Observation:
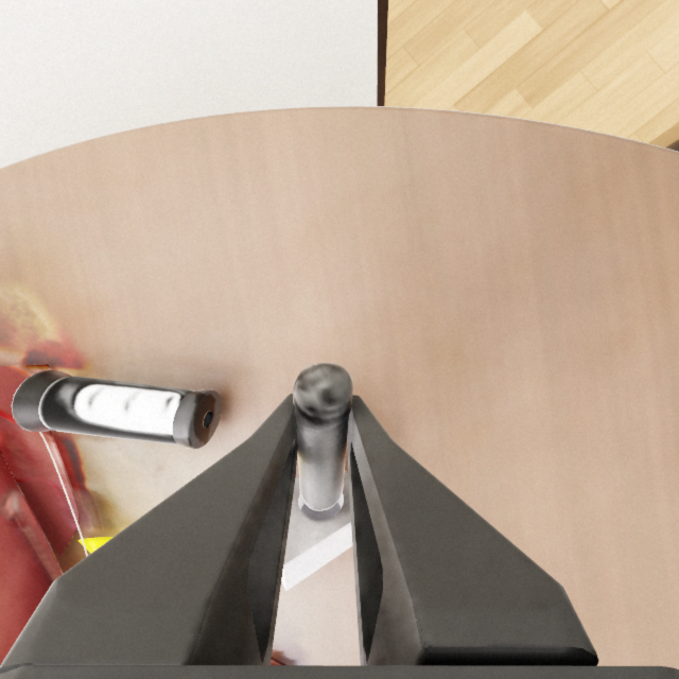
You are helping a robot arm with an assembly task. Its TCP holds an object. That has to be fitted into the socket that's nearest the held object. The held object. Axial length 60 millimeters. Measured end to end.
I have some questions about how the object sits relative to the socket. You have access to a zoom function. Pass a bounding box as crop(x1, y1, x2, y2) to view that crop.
crop(250, 370, 430, 550)
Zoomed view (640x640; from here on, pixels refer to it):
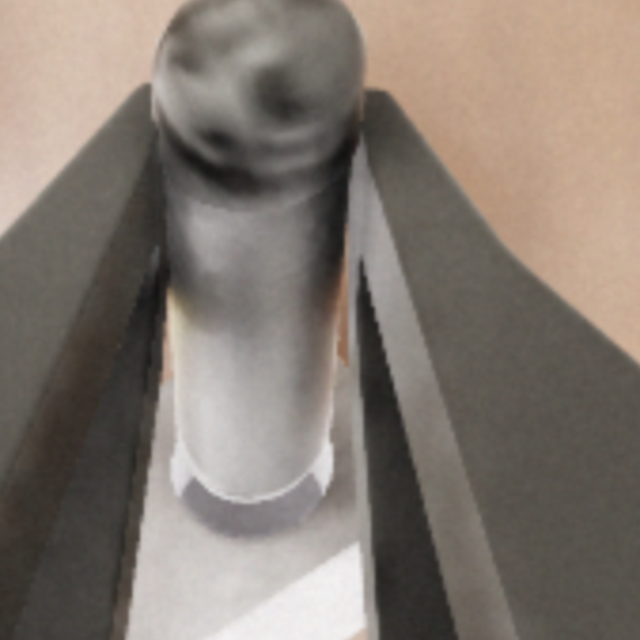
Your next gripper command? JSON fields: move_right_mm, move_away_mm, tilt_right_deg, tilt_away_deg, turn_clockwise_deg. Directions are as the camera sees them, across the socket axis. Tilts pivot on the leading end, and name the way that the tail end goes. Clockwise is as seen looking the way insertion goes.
{"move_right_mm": 0.2, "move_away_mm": -0.5, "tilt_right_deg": 1, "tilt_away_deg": 1, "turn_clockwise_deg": 0}
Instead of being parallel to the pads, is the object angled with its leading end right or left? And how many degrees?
0.3 degrees right
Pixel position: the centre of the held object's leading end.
(251, 443)
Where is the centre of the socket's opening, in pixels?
(252, 460)
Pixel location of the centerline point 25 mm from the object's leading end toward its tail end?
(252, 299)
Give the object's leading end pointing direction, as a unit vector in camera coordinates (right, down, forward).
[-0.03, 0.81, 0.58]
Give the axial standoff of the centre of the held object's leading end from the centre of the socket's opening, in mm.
2.4
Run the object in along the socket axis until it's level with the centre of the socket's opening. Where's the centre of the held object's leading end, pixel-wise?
(251, 456)
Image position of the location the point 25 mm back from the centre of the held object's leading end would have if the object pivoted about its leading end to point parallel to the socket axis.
(255, 295)
